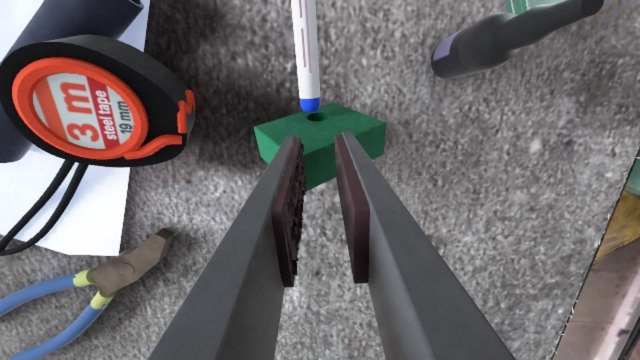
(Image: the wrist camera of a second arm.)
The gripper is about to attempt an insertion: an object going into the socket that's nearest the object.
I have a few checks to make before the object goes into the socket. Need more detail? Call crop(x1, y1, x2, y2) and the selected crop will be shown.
crop(250, 60, 350, 160)
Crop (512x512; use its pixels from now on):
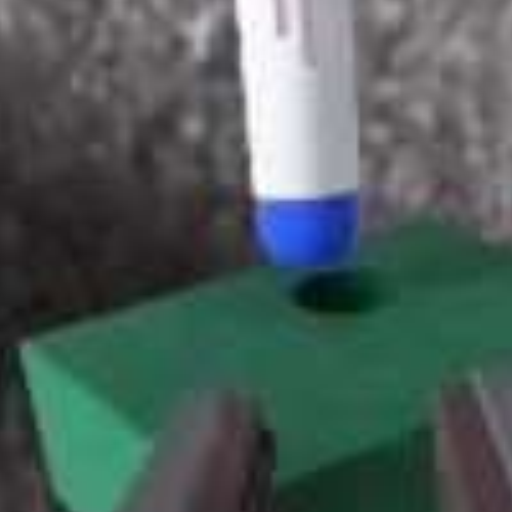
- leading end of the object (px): (312, 271)
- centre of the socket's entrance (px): (349, 290)
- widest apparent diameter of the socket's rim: 122 px
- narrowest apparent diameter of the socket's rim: 46 px
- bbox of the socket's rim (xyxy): [289, 268, 410, 314]
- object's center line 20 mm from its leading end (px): (298, 75)
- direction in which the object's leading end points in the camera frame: [0.05, 0.89, 0.46]
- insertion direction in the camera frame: [0.06, 0.80, 0.59]
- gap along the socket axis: 2.9 mm
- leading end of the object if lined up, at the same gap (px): (348, 265)
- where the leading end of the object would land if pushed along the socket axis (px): (314, 296)
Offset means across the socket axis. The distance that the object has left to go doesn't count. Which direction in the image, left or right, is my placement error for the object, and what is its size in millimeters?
Left, 4.0 mm
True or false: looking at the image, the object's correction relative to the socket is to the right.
True
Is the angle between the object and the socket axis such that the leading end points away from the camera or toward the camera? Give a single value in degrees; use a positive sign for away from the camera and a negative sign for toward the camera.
-9
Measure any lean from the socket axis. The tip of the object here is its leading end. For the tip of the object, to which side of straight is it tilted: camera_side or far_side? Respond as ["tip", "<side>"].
["tip", "camera_side"]
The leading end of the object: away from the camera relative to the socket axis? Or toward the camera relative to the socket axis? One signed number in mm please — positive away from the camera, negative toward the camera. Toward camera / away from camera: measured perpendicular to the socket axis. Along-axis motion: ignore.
-1.0
